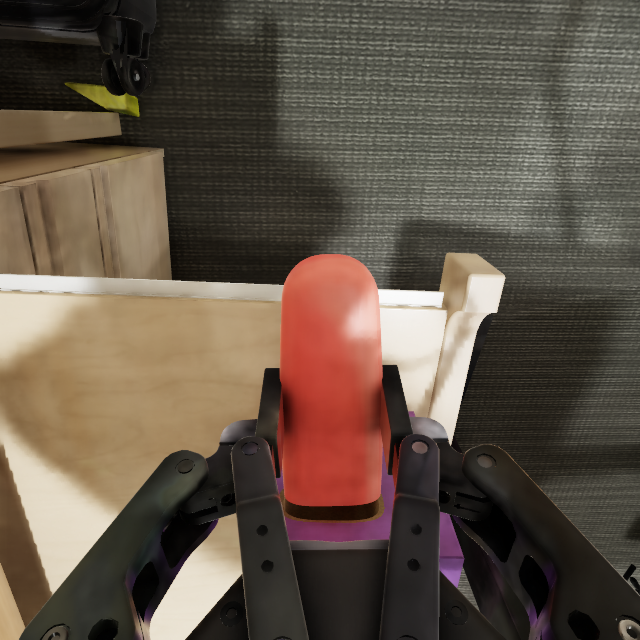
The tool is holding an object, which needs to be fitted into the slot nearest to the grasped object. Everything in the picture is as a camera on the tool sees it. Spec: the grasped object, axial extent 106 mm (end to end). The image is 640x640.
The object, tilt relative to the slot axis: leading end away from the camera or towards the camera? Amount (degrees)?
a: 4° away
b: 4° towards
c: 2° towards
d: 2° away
d
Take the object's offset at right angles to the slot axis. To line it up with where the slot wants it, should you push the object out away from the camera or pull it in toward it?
Push out
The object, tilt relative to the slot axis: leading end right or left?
Right
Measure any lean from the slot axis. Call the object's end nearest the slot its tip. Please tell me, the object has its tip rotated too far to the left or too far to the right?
Too far to the right.
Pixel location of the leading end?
[332, 488]
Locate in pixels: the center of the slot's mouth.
[331, 501]
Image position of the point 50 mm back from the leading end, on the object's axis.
[331, 394]
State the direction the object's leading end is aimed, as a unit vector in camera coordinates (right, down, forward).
[0.02, 0.90, 0.44]
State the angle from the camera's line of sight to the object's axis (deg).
43°
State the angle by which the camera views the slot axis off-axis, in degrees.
44°
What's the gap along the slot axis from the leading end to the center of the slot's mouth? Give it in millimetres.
12.0 mm
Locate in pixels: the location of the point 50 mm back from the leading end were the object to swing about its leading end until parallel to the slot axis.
[338, 392]
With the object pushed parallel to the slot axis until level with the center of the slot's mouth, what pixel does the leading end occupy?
[331, 508]
